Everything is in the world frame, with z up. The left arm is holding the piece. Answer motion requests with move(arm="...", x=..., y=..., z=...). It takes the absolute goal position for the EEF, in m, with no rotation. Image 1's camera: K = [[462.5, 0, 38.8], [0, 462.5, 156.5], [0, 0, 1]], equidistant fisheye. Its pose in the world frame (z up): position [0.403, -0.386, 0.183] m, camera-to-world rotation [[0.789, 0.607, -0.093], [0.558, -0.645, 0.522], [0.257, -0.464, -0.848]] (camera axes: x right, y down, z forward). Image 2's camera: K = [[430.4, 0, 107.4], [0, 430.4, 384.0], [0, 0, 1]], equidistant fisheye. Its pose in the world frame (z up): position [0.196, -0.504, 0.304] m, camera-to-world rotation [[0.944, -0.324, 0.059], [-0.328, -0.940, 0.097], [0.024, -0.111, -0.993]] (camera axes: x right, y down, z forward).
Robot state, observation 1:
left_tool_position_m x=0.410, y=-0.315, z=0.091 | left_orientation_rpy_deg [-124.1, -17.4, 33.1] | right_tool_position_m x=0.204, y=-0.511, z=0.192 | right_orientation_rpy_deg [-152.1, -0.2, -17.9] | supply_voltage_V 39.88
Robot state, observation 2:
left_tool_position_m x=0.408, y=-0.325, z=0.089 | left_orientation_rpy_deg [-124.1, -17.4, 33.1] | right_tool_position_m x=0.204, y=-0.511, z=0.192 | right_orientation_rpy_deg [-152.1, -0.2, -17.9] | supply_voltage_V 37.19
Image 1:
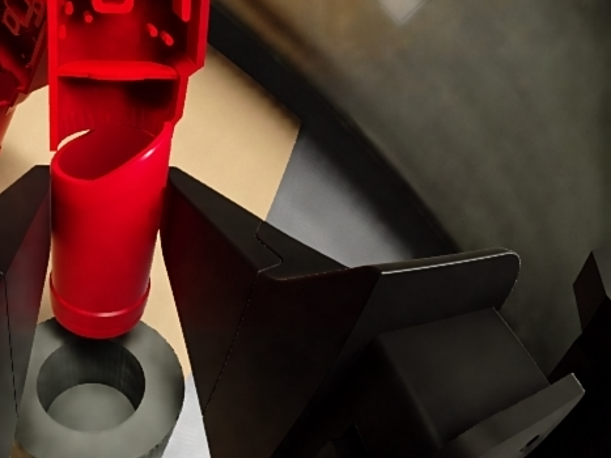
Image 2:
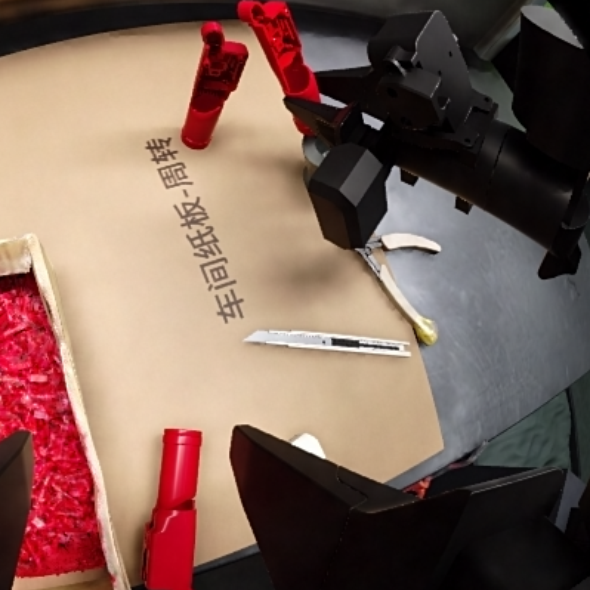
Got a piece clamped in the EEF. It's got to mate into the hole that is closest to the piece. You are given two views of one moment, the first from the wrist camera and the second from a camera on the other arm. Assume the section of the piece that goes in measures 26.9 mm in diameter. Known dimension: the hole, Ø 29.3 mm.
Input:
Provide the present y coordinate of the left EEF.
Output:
-0.325
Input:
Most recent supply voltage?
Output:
37.19 V
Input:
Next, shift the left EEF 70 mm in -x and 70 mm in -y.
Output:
move(arm="left", x=0.338, y=-0.395, z=0.089)
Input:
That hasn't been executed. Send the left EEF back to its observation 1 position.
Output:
move(arm="left", x=0.410, y=-0.315, z=0.091)
